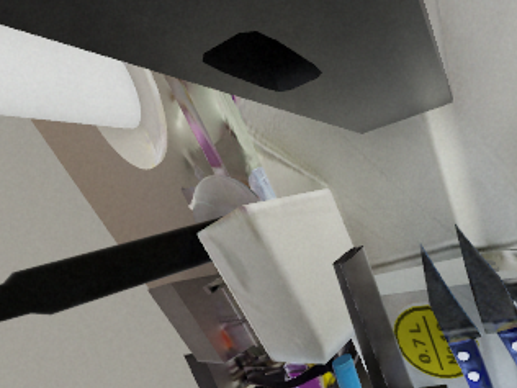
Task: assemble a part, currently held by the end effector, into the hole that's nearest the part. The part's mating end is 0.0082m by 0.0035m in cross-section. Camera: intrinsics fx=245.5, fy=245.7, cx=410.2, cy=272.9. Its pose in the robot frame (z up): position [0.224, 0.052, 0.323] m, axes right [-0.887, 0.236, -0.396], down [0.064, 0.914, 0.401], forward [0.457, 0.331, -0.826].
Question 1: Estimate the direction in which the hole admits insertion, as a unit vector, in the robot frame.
[0.00, -1.00, 0.00]
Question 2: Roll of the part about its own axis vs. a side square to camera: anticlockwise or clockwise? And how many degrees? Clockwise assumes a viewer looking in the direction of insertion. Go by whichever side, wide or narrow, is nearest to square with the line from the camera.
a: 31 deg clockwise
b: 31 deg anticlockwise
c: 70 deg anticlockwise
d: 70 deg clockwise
b
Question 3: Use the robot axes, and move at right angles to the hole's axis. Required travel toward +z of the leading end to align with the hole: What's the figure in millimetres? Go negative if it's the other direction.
2.5
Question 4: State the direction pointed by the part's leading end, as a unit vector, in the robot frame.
[-0.05, -1.00, 0.05]
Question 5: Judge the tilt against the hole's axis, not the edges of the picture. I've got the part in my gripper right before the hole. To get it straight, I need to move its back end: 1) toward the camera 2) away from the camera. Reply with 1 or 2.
1
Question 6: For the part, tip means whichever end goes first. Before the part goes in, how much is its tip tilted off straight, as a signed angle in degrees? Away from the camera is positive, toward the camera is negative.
-4°
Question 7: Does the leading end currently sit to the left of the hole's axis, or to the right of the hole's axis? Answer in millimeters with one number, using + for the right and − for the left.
1.7
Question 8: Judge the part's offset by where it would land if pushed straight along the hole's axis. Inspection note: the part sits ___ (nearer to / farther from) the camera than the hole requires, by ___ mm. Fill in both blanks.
Farther from, 1.8 mm
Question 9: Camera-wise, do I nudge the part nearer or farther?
nearer
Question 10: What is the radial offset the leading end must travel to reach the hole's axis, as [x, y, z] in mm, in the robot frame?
[0.0, 0.0, 2.5]
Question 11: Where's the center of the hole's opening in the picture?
x=270, y=67
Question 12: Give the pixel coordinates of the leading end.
x=349, y=254
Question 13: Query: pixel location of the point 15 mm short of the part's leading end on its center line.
x=374, y=329
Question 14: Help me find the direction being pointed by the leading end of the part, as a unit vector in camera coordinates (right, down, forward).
[-0.21, -0.89, -0.40]
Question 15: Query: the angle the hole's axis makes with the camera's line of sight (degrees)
66 deg
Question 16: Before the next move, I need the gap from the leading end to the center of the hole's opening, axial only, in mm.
24.5 mm
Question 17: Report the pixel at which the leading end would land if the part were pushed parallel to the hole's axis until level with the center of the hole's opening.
x=287, y=73
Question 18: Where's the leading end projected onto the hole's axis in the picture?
x=338, y=260
